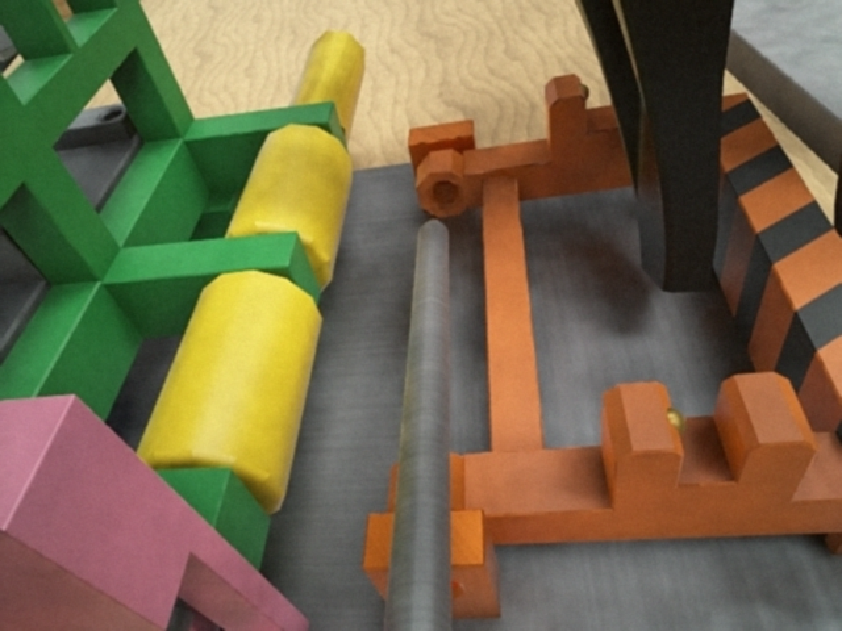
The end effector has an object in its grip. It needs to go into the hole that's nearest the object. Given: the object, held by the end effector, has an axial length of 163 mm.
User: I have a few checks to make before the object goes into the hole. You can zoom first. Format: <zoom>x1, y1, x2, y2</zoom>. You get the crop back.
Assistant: <zoom>250, 50, 580, 380</zoom>
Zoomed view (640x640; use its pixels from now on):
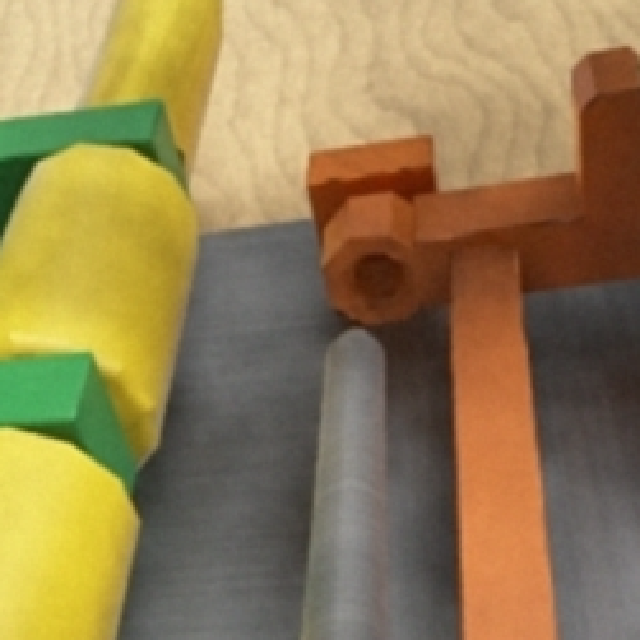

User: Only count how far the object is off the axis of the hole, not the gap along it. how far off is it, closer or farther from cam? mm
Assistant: closer, 6.9 mm

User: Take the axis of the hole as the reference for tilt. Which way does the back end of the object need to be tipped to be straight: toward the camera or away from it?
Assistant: The back end needs to be tipped away from the camera.

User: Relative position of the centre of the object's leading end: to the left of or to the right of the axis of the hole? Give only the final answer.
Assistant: left

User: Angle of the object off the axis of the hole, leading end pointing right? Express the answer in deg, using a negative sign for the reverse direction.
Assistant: 0

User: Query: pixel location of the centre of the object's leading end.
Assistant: (356, 338)

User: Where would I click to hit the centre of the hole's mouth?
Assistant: (377, 281)

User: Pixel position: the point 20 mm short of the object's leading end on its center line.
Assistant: (352, 428)

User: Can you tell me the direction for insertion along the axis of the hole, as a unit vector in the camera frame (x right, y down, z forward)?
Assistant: [0.04, -0.74, 0.68]

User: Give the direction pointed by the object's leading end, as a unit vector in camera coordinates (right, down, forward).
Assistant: [0.03, -0.54, 0.84]

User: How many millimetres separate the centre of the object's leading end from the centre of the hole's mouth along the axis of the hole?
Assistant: 19.6 mm

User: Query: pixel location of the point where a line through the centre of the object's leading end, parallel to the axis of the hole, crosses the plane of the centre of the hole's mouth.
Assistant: (361, 232)

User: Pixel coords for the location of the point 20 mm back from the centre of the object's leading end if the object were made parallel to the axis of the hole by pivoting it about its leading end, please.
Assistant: (350, 471)

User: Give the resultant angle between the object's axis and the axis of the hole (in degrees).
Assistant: 15
